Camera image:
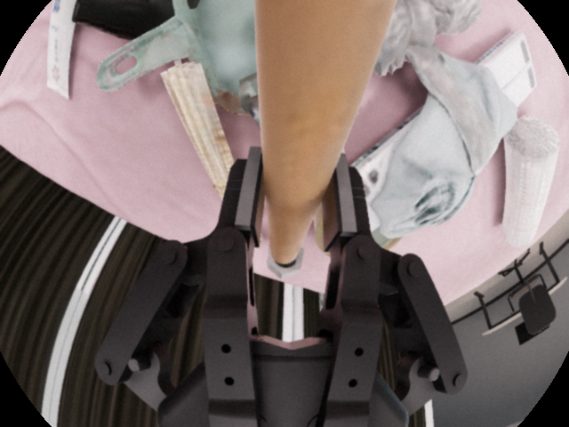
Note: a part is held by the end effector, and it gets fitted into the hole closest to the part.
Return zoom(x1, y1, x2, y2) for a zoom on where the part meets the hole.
zoom(240, 220, 340, 320)
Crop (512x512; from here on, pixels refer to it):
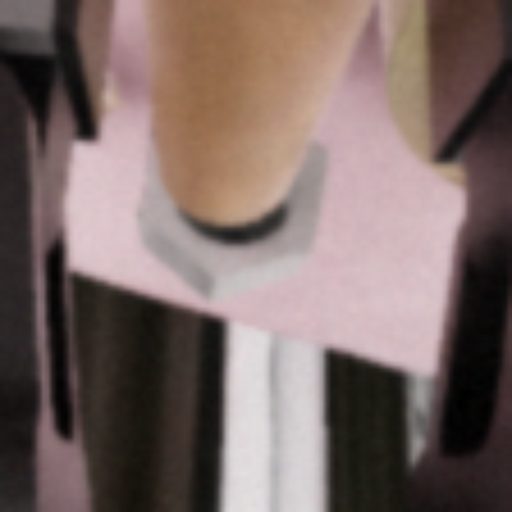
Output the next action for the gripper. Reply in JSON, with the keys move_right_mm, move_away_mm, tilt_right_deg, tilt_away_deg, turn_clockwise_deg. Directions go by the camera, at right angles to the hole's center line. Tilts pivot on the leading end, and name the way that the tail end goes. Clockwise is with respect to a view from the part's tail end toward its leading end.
{"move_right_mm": 2.8, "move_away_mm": 2.2, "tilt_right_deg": 0, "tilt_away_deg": 3, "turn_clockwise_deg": 0}
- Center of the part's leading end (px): (226, 159)
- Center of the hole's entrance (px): (235, 182)
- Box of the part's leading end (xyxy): [157, 94, 294, 226]
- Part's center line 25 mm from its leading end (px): (231, 127)
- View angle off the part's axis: 13°
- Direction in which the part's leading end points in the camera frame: [-0.04, 0.39, 0.92]
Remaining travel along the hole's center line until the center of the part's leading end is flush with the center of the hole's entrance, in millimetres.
Can't tell exactly at this size: probably 15 to 39 mm. A closer look would help.
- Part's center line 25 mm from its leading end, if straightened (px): (234, 120)
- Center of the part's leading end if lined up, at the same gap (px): (243, 152)
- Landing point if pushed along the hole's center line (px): (220, 189)
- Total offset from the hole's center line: 4 mm
